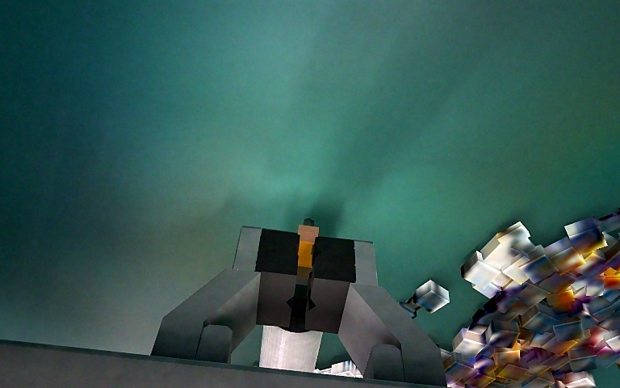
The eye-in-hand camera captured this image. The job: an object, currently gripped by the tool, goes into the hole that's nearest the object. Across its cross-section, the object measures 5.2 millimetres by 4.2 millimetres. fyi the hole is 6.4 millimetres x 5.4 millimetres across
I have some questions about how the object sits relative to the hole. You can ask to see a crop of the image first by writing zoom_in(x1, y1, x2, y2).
zoom_in(230, 220, 350, 340)
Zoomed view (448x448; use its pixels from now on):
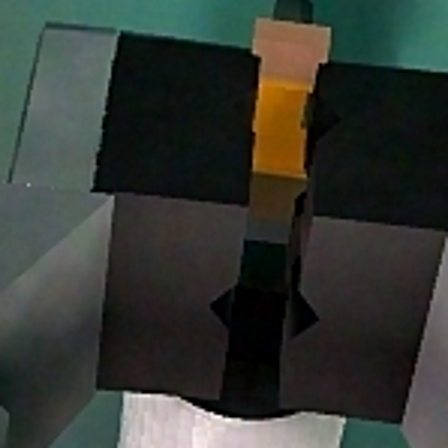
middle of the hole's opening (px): (248, 324)
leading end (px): (262, 218)
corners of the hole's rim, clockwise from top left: (208, 288), (296, 301), (288, 362), (198, 348)
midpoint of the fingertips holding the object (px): (277, 110)
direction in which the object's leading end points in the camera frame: [-0.12, 0.76, 0.63]
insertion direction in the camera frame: [-0.12, 0.76, 0.64]
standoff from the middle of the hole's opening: 7 mm
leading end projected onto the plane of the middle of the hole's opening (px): (252, 279)

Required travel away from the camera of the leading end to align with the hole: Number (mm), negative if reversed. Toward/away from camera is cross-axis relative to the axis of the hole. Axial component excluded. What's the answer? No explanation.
-4

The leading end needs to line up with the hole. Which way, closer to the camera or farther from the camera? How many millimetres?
closer, 4 mm

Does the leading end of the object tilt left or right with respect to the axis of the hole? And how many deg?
0°
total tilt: 0°
